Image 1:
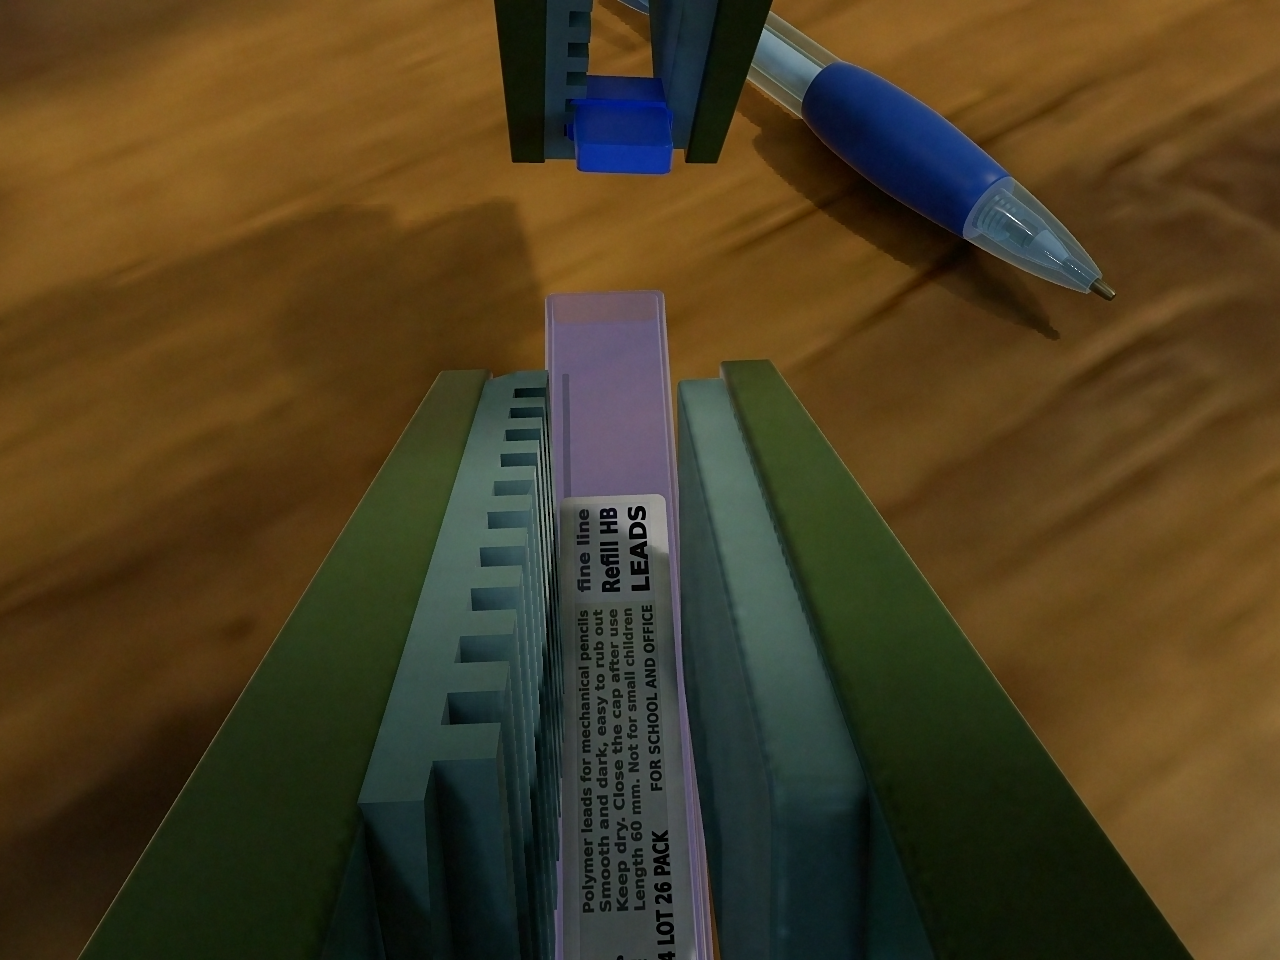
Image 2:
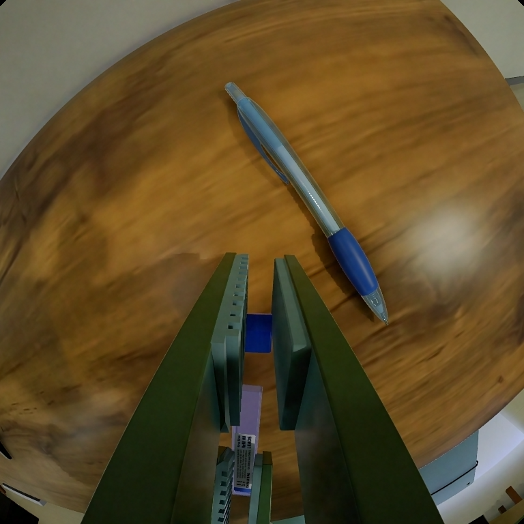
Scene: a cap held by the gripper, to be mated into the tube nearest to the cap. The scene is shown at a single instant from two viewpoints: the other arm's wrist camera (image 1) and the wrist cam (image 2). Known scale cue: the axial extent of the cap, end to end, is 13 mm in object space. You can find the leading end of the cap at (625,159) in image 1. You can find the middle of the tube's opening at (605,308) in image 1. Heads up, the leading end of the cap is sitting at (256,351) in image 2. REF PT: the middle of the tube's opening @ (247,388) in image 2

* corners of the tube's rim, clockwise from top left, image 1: (551,296), (657,292), (657,320), (554,324)
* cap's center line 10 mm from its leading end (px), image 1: (618,108)
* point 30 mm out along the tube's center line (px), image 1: (597,92)
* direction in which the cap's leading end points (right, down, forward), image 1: [0.08, 0.71, -0.70]
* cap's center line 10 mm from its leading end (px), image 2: (257,321)
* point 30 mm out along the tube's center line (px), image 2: (252,310)
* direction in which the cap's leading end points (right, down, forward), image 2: [-0.04, 0.99, -0.12]
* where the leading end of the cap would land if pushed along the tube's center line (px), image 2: (254,392)
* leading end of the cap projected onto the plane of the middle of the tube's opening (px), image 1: (632,287)
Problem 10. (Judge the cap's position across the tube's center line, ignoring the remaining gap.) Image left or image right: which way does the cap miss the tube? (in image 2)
Image right
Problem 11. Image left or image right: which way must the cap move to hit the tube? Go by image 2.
Image left
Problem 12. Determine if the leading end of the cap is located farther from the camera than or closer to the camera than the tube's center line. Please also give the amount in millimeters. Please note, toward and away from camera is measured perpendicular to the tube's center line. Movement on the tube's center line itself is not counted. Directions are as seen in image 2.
closer, 2.8 mm
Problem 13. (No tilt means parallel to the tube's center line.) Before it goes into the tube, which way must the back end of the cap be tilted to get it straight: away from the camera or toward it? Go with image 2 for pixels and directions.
The back end must be tilted 11.4° toward the camera.
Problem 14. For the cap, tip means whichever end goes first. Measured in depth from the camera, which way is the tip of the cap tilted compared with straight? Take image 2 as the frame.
Toward the camera
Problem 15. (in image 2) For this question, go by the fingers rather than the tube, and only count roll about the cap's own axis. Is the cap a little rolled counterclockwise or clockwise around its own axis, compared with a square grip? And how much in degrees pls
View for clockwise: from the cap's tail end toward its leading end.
counterclockwise, 1.2°
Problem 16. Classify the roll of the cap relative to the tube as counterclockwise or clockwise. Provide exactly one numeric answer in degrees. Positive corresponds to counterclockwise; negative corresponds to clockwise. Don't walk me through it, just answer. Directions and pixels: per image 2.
5.7
